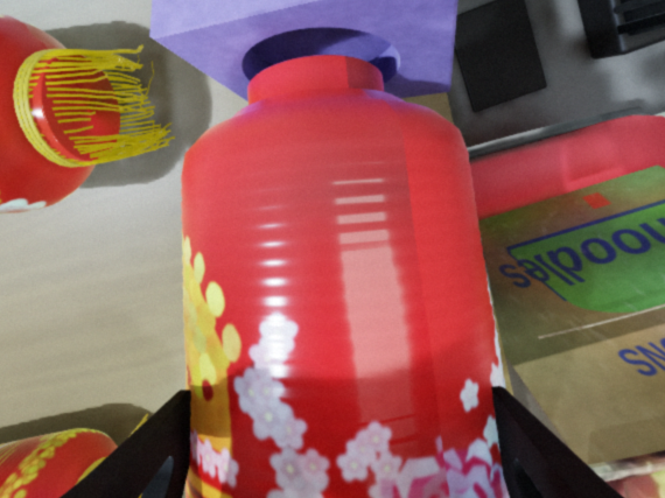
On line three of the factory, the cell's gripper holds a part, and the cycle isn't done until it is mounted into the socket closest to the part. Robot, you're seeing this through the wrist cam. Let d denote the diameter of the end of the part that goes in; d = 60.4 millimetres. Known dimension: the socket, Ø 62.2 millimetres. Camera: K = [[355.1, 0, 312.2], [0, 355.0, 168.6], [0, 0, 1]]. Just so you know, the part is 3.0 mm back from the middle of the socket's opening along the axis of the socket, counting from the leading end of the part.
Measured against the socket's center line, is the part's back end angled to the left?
no
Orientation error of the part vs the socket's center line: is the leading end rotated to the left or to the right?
left
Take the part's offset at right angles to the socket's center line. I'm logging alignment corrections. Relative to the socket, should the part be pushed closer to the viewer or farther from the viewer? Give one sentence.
It should be pushed closer to the viewer.
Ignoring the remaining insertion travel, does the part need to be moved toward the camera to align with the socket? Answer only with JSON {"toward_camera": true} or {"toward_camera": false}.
{"toward_camera": true}
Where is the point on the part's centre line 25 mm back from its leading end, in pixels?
[320, 144]
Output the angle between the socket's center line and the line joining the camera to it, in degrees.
65°
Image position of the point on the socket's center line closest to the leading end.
[321, 78]
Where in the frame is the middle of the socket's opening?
[321, 71]
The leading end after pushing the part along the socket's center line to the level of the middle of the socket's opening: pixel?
[315, 79]
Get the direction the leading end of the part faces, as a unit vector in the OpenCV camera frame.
[-0.08, -0.98, 0.17]
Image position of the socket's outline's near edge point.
[321, 27]
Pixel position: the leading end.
[315, 86]
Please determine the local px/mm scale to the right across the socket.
2.5
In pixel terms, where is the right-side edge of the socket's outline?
[399, 69]
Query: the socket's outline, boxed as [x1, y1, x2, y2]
[241, 27, 400, 99]
